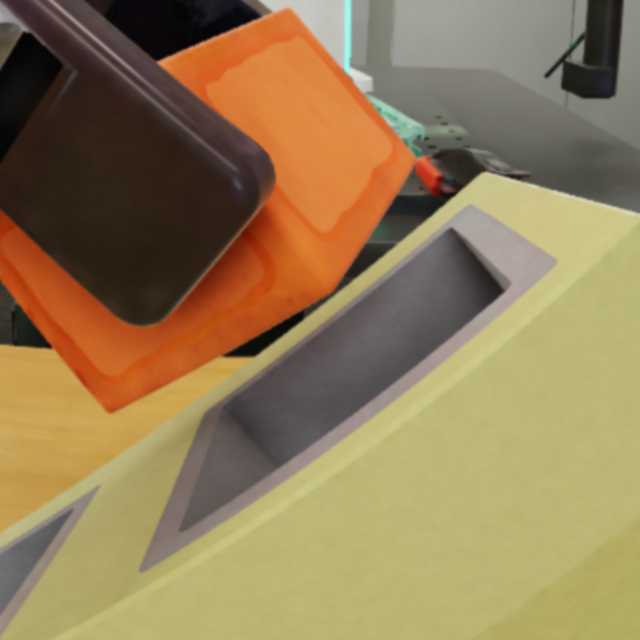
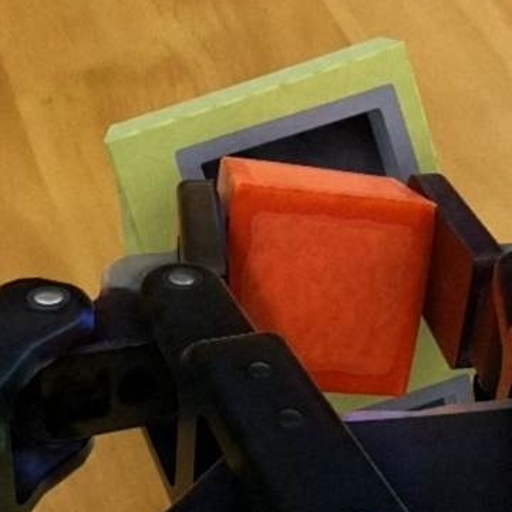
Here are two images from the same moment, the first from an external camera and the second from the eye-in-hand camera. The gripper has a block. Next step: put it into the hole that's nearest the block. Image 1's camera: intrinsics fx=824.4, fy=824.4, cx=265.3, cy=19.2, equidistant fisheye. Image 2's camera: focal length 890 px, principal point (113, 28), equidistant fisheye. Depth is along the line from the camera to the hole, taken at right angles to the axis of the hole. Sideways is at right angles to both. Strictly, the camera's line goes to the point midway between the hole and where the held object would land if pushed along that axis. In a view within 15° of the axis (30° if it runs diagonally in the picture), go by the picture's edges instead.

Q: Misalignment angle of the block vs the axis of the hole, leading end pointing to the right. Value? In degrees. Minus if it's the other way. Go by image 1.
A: -1.2
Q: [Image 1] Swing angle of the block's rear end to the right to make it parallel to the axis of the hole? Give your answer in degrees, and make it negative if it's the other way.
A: -1.2
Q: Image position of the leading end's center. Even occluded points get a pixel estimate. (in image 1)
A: (272, 287)
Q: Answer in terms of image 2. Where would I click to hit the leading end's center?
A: (296, 255)
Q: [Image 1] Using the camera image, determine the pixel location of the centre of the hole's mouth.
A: (339, 360)
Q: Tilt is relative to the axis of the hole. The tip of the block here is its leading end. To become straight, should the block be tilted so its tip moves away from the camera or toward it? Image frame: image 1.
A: It should be tilted so its tip moves toward the camera.
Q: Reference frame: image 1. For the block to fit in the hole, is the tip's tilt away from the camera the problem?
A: Yes
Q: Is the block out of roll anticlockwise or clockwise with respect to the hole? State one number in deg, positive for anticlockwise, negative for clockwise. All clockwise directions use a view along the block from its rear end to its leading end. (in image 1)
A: -25.4
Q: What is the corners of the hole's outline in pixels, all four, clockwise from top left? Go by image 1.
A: (223, 404), (450, 226), (520, 279), (176, 536)
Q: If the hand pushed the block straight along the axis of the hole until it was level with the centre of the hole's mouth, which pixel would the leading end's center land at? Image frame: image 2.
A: (289, 241)
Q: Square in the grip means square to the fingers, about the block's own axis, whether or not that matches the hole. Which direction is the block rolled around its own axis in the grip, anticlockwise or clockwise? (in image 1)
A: clockwise
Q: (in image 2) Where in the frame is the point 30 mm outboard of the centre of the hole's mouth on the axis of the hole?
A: (344, 264)
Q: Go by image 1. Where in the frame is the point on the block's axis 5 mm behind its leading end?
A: (247, 256)
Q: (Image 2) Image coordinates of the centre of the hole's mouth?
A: (317, 224)
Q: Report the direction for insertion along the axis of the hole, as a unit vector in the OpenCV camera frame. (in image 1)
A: [0.64, 0.76, -0.14]
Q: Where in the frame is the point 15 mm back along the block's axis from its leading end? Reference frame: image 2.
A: (310, 274)
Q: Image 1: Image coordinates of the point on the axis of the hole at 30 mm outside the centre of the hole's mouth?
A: (176, 166)
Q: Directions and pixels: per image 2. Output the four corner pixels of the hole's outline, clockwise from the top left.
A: (198, 164), (380, 102), (428, 278), (253, 338)
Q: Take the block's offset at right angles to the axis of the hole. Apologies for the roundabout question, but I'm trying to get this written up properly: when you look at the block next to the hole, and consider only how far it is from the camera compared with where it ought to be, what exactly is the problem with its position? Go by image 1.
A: It's too far from the camera
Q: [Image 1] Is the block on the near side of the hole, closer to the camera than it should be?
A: No
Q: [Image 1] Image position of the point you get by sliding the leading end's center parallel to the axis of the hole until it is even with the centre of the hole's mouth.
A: (328, 352)
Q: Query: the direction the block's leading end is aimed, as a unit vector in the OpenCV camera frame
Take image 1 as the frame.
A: [0.62, 0.78, -0.10]
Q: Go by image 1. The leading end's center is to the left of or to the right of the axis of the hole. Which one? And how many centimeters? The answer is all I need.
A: 0.04 cm left
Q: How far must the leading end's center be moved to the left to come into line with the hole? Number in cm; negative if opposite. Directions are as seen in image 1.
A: -0.04
